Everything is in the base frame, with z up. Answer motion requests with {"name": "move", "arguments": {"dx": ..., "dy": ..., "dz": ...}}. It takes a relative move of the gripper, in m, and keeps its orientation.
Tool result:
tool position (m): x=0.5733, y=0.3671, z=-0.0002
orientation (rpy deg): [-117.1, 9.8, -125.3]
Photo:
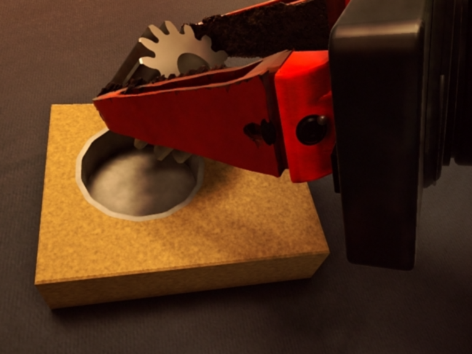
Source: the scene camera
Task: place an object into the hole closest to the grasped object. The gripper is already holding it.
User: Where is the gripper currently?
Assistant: x=0.5733, y=0.3671, z=-0.0002
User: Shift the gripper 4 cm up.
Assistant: {"name": "move", "arguments": {"dx": 0.0000, "dy": 0.0000, "dz": 0.0400}}
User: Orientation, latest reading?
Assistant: [-117.1, 9.8, -125.3]
